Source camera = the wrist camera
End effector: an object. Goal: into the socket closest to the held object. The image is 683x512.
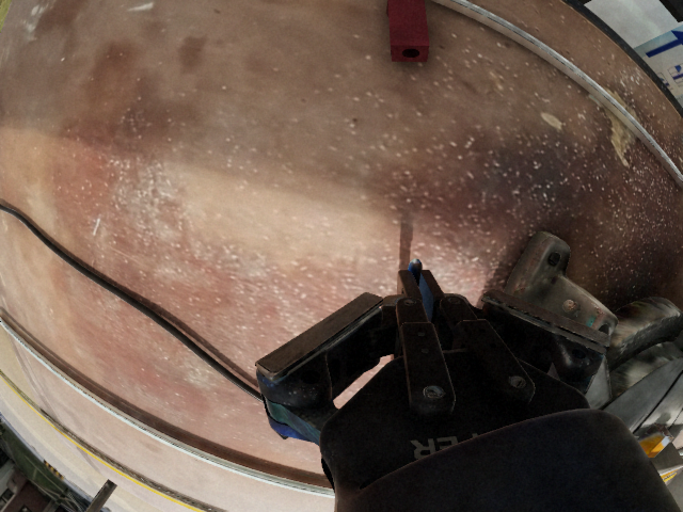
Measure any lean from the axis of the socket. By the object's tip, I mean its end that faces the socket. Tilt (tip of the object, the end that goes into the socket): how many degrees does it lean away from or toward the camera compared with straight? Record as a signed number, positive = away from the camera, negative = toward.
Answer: -28°
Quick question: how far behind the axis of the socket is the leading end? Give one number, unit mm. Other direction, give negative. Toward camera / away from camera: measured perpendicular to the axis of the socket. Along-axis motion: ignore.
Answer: -0.1
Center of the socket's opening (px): (410, 53)
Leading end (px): (416, 260)
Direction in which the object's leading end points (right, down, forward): [-0.03, -0.83, -0.56]
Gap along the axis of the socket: 124.9 mm
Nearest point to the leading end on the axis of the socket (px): (412, 260)
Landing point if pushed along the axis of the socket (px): (414, 53)
